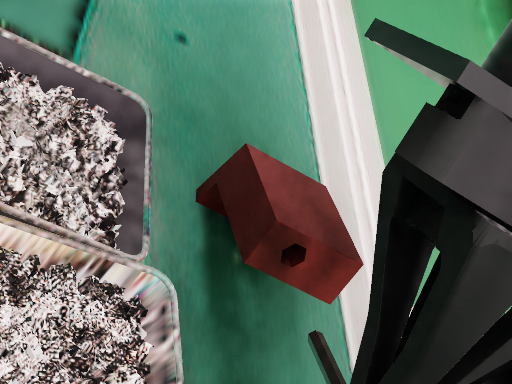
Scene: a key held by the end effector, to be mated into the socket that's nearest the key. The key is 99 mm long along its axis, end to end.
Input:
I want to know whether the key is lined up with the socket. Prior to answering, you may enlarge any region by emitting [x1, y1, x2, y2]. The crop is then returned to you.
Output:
[200, 194, 390, 384]
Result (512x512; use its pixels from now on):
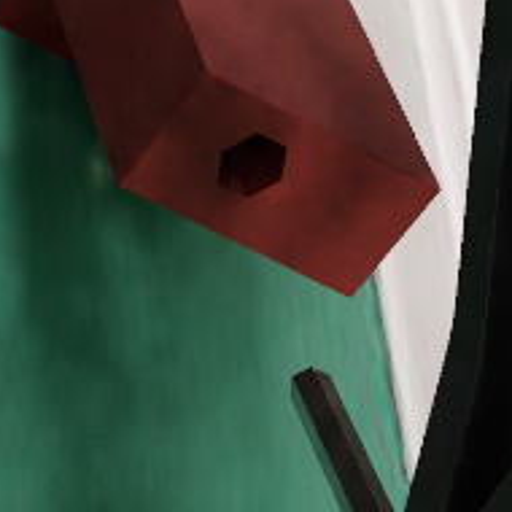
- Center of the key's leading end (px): (309, 386)
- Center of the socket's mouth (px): (252, 165)
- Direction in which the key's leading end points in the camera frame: [-0.18, -0.38, 0.91]
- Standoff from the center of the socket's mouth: 32.5 mm
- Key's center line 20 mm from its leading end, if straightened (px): (352, 494)
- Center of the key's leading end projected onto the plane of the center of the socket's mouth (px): (248, 227)

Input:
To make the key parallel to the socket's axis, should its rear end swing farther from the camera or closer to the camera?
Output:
Farther

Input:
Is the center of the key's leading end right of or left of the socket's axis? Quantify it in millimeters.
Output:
Left, 3.3 mm

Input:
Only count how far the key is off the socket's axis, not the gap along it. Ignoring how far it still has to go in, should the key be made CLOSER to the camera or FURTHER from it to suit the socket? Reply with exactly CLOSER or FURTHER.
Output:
CLOSER
